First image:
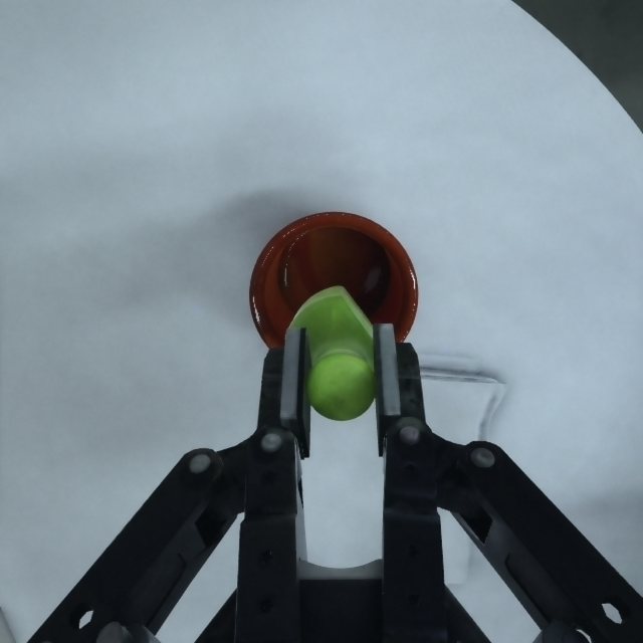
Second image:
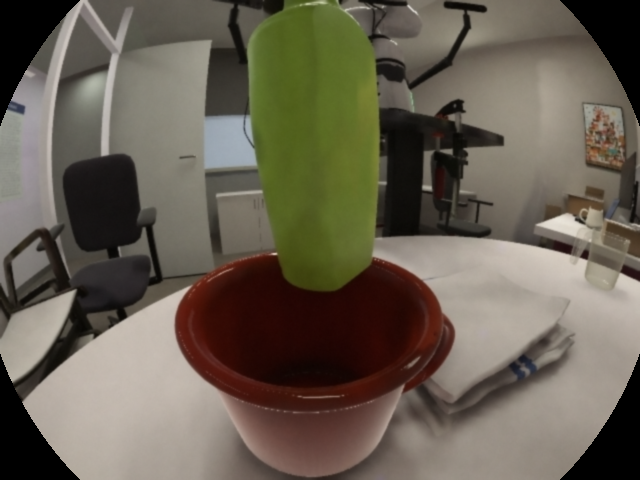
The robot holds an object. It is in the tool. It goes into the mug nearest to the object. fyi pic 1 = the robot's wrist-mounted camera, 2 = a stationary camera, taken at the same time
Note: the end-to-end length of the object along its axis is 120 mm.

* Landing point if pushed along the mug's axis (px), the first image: (340, 314)
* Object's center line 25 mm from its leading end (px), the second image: (324, 199)
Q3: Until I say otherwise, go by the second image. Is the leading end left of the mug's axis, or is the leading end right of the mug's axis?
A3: Right
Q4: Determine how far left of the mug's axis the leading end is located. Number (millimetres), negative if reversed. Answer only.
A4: -7.4
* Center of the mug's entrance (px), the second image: (307, 290)
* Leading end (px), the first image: (340, 317)
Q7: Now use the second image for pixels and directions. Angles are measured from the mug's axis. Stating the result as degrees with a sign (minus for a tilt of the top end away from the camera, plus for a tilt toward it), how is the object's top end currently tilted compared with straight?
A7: +2°
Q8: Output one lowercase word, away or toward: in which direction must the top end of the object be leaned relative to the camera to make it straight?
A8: away
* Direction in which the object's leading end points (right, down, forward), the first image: [0.04, -0.18, 0.98]
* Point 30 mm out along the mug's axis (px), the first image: (332, 312)
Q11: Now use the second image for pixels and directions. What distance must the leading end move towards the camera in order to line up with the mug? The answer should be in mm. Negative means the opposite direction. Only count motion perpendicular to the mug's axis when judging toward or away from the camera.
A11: 5.7
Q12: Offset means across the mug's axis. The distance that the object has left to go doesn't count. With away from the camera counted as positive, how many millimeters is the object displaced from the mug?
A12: 5.7 mm
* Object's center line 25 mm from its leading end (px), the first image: (340, 326)
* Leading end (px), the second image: (329, 269)
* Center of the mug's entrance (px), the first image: (333, 299)
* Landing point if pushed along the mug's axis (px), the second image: (328, 283)
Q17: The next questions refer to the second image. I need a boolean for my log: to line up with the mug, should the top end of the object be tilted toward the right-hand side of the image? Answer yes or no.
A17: yes
